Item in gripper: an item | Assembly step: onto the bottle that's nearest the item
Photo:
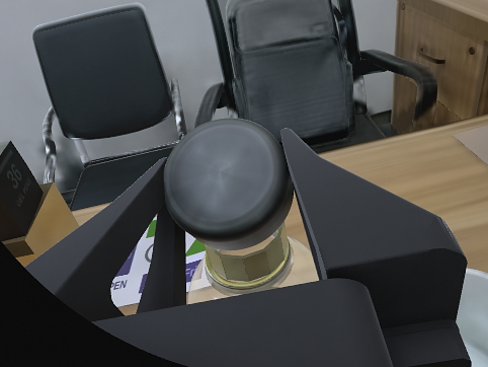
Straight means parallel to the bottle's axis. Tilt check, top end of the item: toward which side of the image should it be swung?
Right
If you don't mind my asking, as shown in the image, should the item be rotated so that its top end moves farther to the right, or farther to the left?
Its top end should move 9.1° farther to the right.
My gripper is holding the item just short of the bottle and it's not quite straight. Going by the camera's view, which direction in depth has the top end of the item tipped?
Toward the camera
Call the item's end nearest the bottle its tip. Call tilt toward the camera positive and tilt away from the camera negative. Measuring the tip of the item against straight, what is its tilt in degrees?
-28.8°
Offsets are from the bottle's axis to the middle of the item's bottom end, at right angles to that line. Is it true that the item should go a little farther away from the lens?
Yes
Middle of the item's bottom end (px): (234, 190)
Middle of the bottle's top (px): (242, 225)
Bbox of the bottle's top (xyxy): [201, 198, 284, 258]
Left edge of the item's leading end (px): (178, 208)
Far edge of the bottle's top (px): (235, 199)
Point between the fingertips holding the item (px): (228, 157)
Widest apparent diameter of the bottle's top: 83 px
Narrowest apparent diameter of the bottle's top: 58 px
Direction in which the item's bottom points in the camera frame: [0.23, 0.39, 0.89]
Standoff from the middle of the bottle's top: 31.0 mm
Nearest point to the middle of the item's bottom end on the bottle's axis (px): (227, 167)
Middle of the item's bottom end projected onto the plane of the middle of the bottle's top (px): (249, 250)
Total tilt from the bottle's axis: 30.1°
